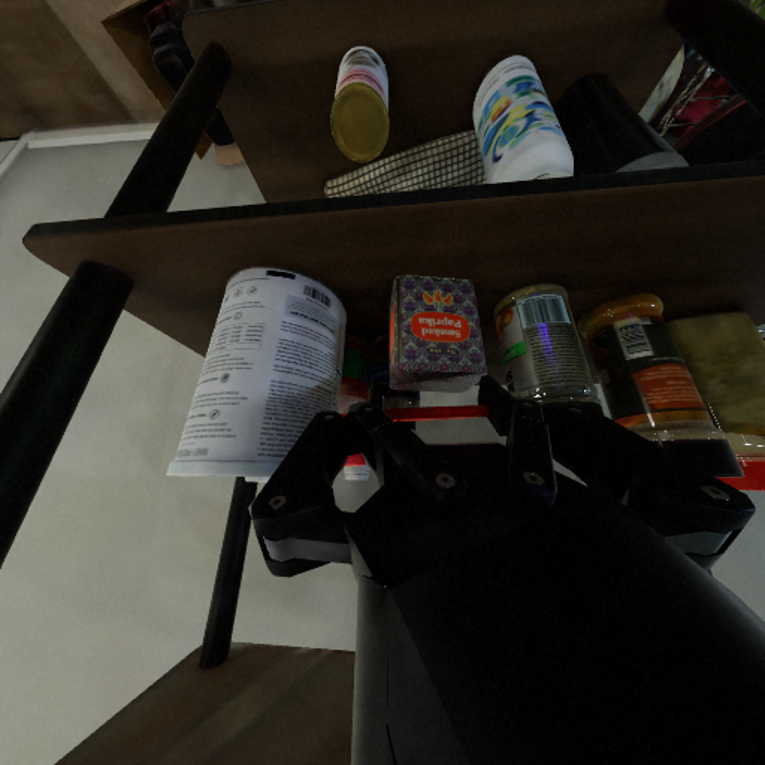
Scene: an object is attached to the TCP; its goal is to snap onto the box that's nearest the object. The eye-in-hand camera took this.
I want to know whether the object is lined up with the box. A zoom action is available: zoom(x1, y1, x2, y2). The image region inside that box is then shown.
zoom(340, 280, 560, 500)
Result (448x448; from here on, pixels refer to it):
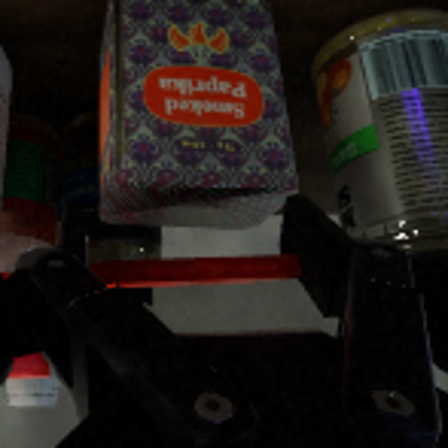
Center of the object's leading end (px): (183, 263)
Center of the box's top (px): (192, 206)
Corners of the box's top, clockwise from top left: (111, 177), (307, 185), (255, 229), (98, 224)
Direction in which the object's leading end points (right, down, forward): [-0.04, -0.98, 0.19]
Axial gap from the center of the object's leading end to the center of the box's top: 22.7 mm
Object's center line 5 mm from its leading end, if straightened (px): (183, 278)
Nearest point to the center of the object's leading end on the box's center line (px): (196, 268)
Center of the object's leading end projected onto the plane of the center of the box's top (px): (179, 199)

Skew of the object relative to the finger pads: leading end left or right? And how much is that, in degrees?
Can't tell exactly from this view: probably between 12 degrees left and 22 degrees right. I'd look again from closer, or from another side.

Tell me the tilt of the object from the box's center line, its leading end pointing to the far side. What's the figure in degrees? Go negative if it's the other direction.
-11

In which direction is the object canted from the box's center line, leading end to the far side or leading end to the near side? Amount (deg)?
11 degrees to the near side

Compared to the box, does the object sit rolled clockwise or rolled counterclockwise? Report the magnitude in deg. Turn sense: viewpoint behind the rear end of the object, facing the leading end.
0 degrees

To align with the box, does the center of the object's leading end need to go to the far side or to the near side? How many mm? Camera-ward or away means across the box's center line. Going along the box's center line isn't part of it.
Hard to tell from this view: somewhere between 3.0 mm to the near side and 10.0 mm to the far side. I'd look again from closer, or from another side.
